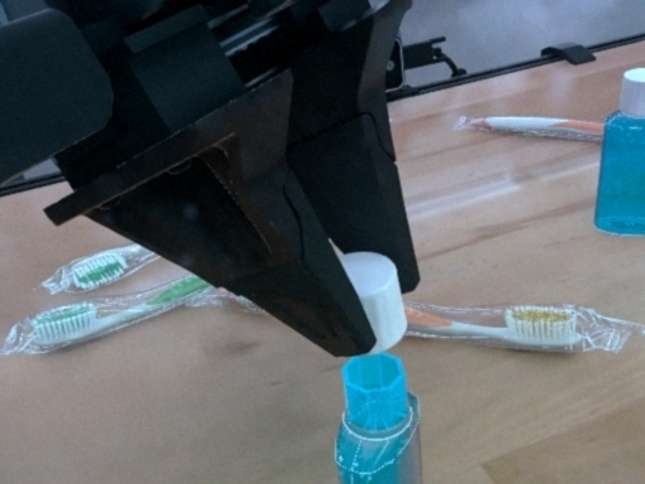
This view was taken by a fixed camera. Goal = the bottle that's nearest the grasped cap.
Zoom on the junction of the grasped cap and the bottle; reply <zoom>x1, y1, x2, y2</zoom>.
<zoom>270, 250, 440, 420</zoom>
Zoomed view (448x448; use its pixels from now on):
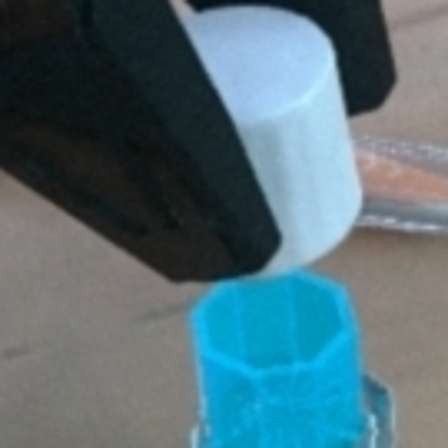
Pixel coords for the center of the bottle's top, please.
(273, 320)
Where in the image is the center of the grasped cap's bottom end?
(250, 211)
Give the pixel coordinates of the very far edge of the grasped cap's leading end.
(244, 146)
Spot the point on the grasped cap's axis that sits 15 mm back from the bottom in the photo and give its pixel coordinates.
(226, 90)
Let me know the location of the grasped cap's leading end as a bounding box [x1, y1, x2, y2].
[139, 144, 361, 284]
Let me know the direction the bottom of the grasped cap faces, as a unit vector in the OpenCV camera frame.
[0.19, 0.85, 0.49]
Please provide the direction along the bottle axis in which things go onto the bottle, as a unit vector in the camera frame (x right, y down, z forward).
[0.10, 0.85, 0.51]
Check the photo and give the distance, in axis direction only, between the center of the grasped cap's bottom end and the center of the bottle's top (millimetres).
14 mm
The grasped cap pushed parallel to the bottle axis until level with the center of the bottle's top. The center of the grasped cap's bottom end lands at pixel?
(259, 316)
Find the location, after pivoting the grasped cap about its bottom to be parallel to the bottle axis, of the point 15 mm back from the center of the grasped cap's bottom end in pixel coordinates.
(238, 90)
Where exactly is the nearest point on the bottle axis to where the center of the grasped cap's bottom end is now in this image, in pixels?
(264, 215)
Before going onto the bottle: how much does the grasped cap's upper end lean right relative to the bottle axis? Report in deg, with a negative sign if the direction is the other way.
-5
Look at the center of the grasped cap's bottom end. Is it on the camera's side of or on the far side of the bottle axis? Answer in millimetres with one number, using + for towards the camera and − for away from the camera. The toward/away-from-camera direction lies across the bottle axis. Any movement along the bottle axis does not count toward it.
-1
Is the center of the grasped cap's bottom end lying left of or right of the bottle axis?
left
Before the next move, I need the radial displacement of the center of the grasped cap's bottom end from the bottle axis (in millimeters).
2 mm
